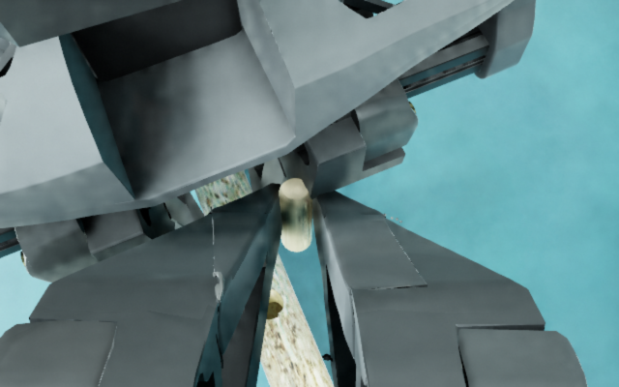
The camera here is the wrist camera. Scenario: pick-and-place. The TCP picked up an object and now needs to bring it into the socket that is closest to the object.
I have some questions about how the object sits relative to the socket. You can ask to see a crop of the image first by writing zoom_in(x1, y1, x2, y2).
zoom_in(170, 140, 400, 370)
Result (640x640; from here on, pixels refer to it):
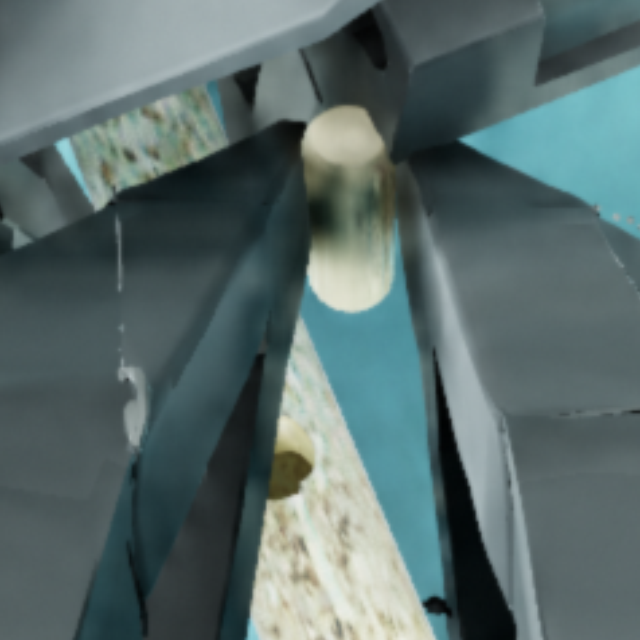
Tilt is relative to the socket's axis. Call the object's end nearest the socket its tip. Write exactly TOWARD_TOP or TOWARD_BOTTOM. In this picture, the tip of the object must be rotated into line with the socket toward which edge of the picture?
TOWARD_TOP
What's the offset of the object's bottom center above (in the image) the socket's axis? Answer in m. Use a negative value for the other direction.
0.0133
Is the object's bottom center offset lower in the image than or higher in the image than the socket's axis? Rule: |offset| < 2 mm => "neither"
Higher
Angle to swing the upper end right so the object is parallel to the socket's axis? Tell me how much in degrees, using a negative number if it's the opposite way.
-1
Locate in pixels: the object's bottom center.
(351, 284)
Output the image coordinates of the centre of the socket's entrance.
(275, 457)
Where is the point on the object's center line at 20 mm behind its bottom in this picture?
(349, 164)
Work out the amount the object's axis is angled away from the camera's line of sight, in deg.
30 deg
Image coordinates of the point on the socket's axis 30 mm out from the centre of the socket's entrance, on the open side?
(253, 388)
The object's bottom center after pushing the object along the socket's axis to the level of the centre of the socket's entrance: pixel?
(354, 326)
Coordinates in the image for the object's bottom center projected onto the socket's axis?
(265, 425)
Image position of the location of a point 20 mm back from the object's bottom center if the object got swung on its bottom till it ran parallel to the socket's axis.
(344, 217)
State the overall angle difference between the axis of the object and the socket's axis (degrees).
14 deg
